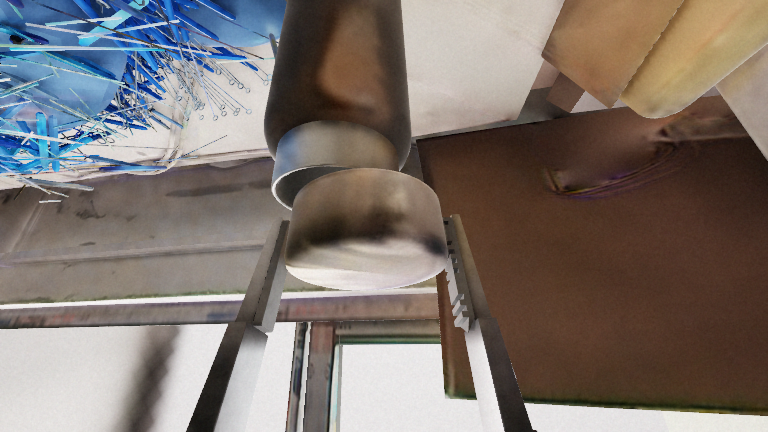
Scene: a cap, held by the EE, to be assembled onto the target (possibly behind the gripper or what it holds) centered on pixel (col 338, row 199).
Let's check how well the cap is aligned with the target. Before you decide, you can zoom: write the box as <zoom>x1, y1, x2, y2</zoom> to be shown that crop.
<zoom>200, 50, 490, 340</zoom>
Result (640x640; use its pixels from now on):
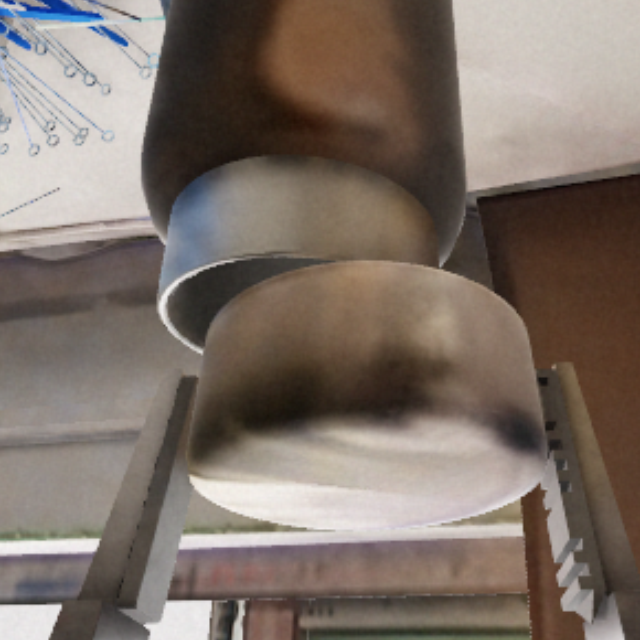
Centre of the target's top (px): [304, 329]
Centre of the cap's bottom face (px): [370, 366]
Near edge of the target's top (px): [296, 251]
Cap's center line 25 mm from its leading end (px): [370, 476]
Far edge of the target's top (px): [309, 379]
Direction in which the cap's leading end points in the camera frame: [-0.04, -0.86, 0.51]
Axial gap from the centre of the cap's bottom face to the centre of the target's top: 7 mm
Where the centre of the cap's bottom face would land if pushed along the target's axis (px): [370, 335]
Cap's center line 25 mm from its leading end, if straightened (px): [370, 481]
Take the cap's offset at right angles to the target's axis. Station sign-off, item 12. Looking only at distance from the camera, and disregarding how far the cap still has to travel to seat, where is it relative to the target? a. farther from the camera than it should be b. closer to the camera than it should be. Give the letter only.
a
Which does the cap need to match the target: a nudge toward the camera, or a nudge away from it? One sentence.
It needs a nudge toward the camera.
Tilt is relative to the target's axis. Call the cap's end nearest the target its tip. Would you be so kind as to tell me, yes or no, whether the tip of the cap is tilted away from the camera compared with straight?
Yes
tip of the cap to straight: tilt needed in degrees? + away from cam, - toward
-8°
